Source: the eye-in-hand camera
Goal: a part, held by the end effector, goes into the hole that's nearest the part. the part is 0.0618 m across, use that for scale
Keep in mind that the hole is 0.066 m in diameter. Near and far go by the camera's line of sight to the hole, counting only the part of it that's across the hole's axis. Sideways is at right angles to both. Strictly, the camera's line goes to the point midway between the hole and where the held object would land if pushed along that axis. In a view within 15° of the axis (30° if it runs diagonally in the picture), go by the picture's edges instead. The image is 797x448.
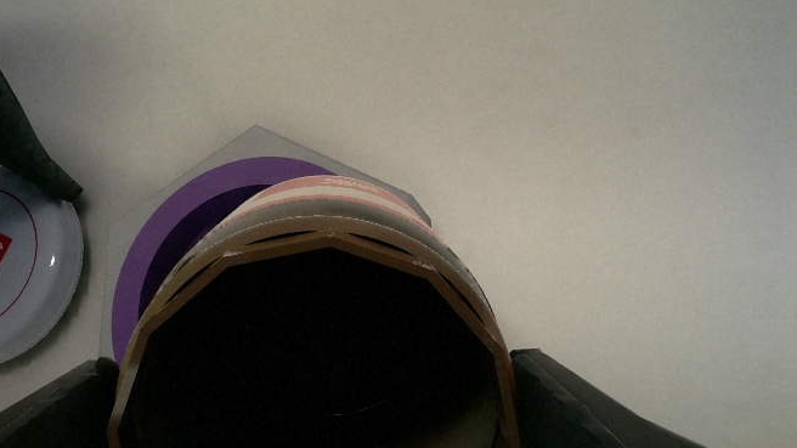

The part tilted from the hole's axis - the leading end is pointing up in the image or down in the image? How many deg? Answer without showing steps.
11° up

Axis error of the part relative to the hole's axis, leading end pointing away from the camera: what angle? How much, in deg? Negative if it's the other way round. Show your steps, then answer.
Leading end at (324, 301)
50 mm back along its center line: (322, 354)
If it were straight, that would be at (241, 254)
The difference has a component of 104.6 px towards the camera
At about 4.86 px/mm, that's 104.6 / 4.86 = 21.5 mm
Its rear end leans asin(21.5 / 50) = 25° that way, so its leading end points away from the camera
Final answer: 25

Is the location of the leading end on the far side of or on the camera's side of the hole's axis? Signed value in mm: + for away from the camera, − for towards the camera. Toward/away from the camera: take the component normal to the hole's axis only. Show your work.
Leading end at (324, 301), hole at (250, 302)
Gap along the axis ≈ 14.7 mm
Pushed straight in, it lands at (343, 312)
Its miss has a component of 86.3 px towards the camera
Scale that way ≈ 3.53 px/mm
Offset = 86.3 / 3.53 = 24.4 mm
Final answer: -24.4
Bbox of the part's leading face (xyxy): [203, 181, 444, 419]
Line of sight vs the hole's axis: 26°
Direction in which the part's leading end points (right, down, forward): [-0.06, -0.07, 1.00]
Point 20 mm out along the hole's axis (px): (218, 288)
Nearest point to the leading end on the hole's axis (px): (227, 292)
